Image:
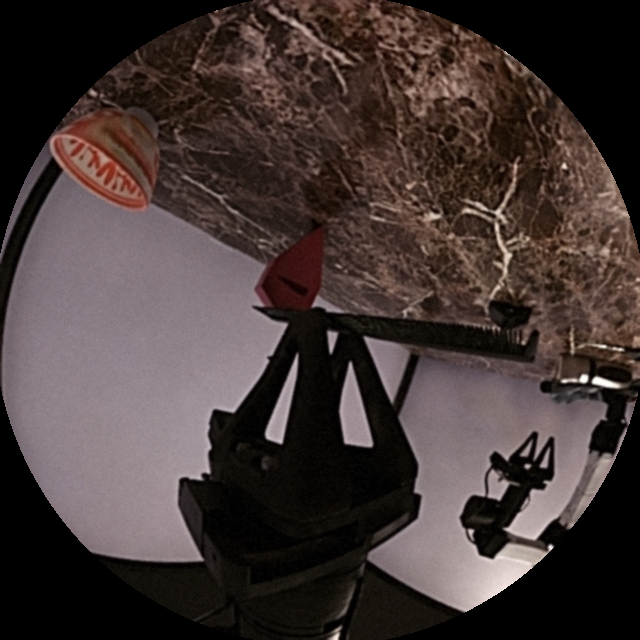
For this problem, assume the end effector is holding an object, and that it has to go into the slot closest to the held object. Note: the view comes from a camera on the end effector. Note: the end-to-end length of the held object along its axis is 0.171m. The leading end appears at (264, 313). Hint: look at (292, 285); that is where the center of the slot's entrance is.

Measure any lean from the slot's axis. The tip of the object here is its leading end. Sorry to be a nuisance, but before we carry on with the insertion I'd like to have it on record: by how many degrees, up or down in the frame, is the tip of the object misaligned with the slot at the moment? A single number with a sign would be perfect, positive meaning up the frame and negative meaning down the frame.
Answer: +4°
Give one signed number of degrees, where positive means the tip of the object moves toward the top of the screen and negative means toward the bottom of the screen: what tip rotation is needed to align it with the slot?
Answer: -4
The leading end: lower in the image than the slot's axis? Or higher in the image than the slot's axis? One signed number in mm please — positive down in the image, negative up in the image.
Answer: 18.6
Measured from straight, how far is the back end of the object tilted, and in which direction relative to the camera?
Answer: 9°, away from the camera
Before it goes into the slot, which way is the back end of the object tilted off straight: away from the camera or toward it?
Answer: The back end is tilted 9° away from the camera.
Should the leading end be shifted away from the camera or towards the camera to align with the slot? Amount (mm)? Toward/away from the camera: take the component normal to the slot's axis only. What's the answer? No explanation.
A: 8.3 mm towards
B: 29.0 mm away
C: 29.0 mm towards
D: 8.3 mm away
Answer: B
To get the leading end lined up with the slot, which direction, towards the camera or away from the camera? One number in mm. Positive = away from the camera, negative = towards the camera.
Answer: 29.0
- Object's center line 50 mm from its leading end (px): (295, 316)
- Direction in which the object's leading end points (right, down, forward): [-0.59, -0.07, 0.80]
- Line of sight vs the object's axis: 22°
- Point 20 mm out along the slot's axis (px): (301, 282)
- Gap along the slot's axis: 2.6 mm
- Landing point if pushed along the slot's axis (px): (263, 313)
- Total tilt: 10°
